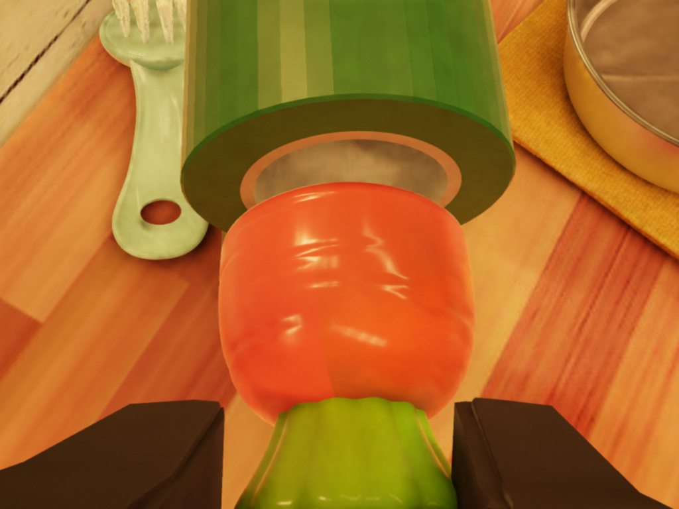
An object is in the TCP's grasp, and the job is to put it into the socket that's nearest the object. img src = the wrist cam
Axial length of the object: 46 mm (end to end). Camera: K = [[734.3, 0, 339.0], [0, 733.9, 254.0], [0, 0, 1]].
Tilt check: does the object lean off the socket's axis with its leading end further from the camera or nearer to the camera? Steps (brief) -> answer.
If it were straight, the object would be seen about 68° from end-on
It's seen about 60° from end-on
Its rear end leans 68 - 60 = 8° nearer to the camera, so its leading end points further from the camera
So: Further
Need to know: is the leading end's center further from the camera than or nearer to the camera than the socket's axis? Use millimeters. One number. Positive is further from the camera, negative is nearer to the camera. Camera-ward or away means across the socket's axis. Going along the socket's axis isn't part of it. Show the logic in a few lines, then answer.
Leading end at [341, 252], socket at [348, 191]
Gap along the axis ≈ 22.7 mm
Pushed straight in, it lands at [334, 122]
Its miss has a component of 68.7 px nearer to the camera
Scale that way ≈ 2.77 px/mm
Offset = 68.7 / 2.77 = 24.8 mm
So: -24.8
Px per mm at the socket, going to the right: 5.2
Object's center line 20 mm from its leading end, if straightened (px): [348, 383]
